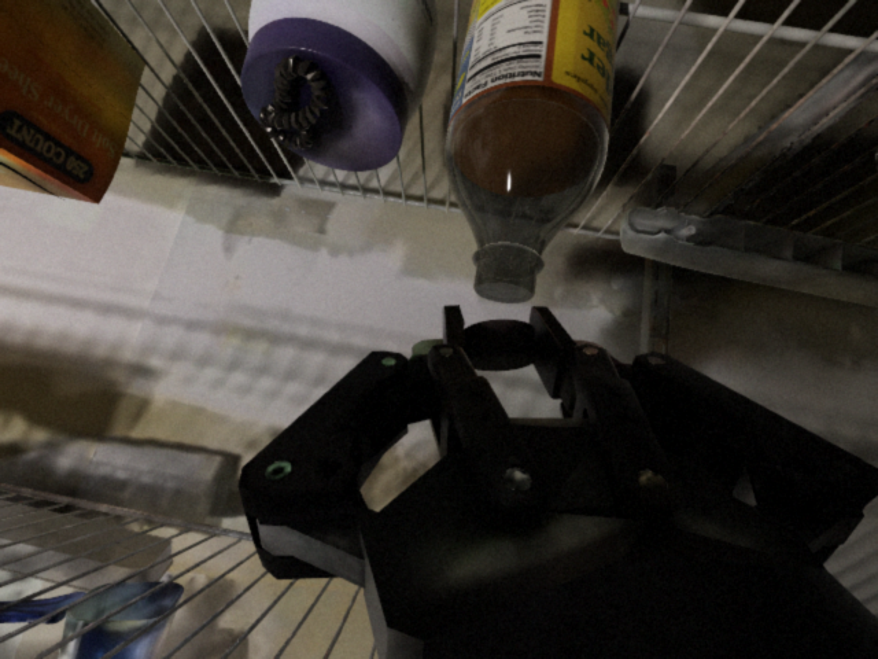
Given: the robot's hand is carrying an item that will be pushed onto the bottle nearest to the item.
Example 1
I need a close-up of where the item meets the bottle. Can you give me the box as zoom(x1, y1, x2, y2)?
zoom(430, 230, 570, 370)
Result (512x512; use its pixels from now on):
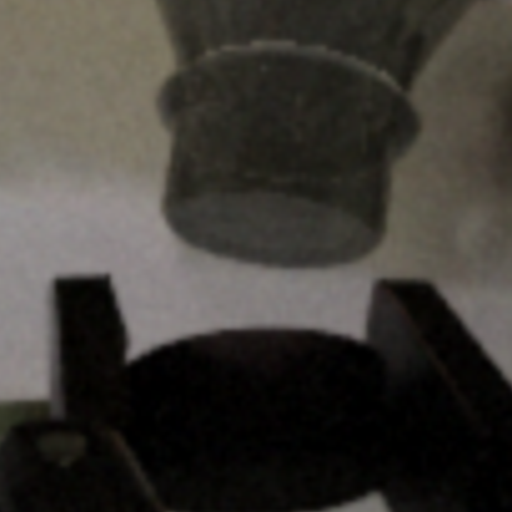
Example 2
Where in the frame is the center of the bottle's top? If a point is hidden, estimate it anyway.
(268, 233)
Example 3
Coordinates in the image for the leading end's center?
(249, 377)
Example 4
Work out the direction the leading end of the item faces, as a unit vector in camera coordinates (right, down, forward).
[-0.01, -0.93, 0.36]
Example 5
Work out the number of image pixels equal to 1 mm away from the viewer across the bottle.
3.2
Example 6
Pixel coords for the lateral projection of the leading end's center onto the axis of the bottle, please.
(248, 359)
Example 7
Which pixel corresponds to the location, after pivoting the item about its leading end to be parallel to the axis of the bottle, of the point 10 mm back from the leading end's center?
(236, 464)
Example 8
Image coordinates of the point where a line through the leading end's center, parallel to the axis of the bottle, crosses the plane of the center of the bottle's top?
(268, 256)
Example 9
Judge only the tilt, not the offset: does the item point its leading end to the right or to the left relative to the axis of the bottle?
Left
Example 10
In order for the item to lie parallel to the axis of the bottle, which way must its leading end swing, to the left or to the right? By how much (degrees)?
Right, 12°
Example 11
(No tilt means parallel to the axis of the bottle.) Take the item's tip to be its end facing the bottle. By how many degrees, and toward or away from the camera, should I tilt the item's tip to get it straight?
6 degrees, toward the camera.
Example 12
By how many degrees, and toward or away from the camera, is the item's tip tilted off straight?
6 degrees, away from the camera.
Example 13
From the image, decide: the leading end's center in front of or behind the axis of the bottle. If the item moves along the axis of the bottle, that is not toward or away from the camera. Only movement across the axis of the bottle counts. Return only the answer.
Behind
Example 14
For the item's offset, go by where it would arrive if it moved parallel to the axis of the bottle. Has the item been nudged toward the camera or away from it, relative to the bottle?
Away from it
